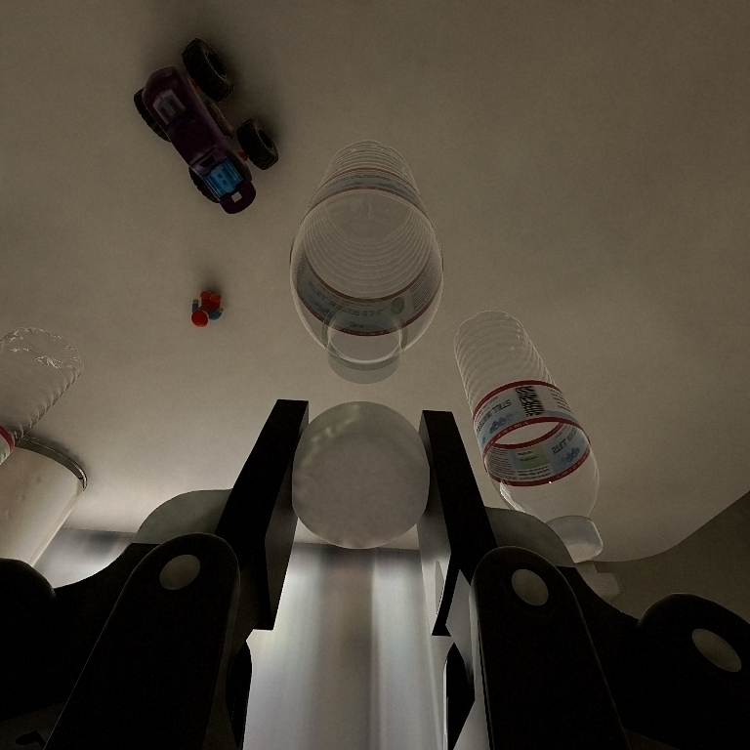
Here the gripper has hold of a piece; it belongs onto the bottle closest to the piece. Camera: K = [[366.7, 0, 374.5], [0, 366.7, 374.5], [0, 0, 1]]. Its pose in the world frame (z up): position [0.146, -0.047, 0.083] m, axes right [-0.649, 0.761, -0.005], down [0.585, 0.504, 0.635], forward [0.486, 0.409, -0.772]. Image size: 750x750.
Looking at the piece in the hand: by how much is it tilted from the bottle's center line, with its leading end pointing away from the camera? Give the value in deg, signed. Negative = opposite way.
26

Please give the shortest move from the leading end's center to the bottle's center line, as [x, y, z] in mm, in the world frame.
[-0.2, -0.6, 0.0]

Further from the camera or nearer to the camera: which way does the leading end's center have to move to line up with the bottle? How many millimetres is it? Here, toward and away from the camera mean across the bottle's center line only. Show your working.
Leading end at [360, 462], bottle at [364, 355]
Gap along the axis ≈ 38.5 mm
Pushed straight on, it lands at [365, 357]
Its miss has a component of 1.4 px further from the camera
Scale that way ≈ 2.68 px/mm
Offset = 1.4 / 2.68 = 0.5 mm
So: Nearer, 0.5 mm

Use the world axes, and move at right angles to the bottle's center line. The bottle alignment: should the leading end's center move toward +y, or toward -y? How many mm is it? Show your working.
Move to the right ≈ -0.3 mm, along [-0.61, 0.79, 0.00]
Move further from the camera ≈ -0.5 mm, along [0.79, 0.61, 0.00]
y: -0.3 × 0.79 + -0.5 × 0.61 = -0.5 mm
So: -y, 0.5 mm

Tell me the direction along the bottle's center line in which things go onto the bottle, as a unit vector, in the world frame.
[0.00, 0.00, -1.00]

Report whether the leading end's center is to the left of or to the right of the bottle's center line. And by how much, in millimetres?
Right, 0.3 mm

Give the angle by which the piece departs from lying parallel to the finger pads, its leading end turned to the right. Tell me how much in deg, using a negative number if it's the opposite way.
0

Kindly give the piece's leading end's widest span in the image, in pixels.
130 px

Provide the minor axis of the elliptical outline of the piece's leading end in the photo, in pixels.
118 px

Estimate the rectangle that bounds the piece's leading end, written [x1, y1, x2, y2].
[295, 400, 425, 519]

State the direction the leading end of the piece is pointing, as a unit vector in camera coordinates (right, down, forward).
[-0.02, -0.23, 0.97]
